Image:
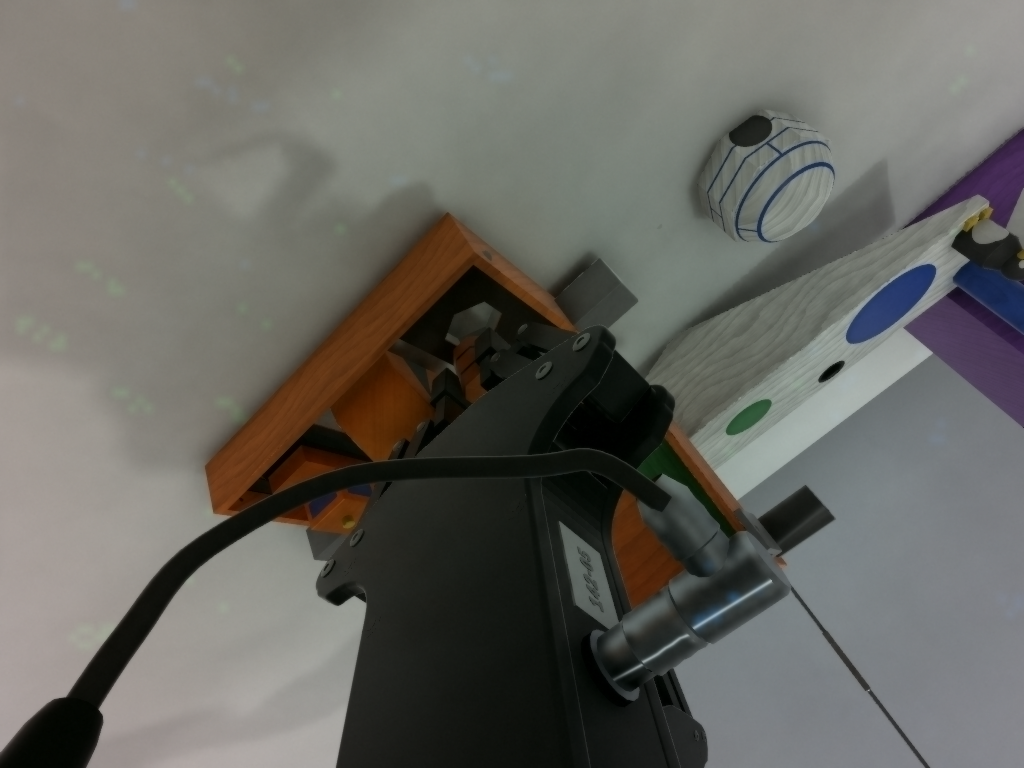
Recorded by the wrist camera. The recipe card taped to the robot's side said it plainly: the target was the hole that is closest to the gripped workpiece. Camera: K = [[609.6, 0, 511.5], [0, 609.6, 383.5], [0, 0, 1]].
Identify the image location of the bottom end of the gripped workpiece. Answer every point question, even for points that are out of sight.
(475, 354)
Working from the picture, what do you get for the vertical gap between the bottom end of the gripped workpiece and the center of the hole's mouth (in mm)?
2.5 mm
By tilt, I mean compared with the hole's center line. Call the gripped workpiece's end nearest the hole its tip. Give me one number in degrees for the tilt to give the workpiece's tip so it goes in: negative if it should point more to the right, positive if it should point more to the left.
+6°
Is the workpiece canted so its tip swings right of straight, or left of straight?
Right
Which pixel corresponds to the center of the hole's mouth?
(474, 326)
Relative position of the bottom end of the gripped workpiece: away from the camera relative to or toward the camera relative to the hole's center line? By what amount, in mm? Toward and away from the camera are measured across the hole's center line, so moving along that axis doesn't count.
Away, 9.4 mm
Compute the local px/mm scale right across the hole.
3.1
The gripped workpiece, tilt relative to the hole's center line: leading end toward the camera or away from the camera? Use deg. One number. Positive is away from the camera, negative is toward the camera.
+17
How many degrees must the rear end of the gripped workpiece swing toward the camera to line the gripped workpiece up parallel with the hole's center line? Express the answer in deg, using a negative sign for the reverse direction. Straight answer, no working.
-17
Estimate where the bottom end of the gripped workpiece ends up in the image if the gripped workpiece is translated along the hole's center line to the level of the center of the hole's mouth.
(472, 349)
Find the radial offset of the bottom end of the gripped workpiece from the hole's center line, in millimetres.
10.3 mm
